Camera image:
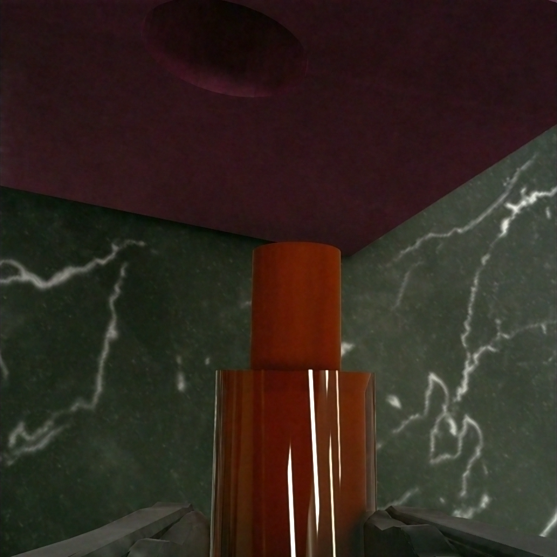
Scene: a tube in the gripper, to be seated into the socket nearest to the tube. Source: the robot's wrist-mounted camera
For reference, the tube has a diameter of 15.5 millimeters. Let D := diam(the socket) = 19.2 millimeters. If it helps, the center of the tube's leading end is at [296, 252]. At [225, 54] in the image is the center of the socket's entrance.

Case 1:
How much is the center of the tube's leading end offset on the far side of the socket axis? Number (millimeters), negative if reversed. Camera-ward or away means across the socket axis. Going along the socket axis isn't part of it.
-3.7
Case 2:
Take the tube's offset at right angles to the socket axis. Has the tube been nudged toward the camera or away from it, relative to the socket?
Toward it
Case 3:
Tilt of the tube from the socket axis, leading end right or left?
Left
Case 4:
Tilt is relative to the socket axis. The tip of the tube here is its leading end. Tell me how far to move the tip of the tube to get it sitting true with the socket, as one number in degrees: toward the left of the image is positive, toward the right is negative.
-8°
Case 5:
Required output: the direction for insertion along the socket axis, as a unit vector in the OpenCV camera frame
[0.16, -0.97, 0.18]
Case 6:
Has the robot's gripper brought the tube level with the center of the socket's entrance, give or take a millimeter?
No
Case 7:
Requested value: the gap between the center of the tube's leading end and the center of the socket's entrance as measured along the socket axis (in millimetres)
22.3
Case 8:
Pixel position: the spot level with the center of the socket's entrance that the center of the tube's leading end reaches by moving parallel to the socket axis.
[328, 57]
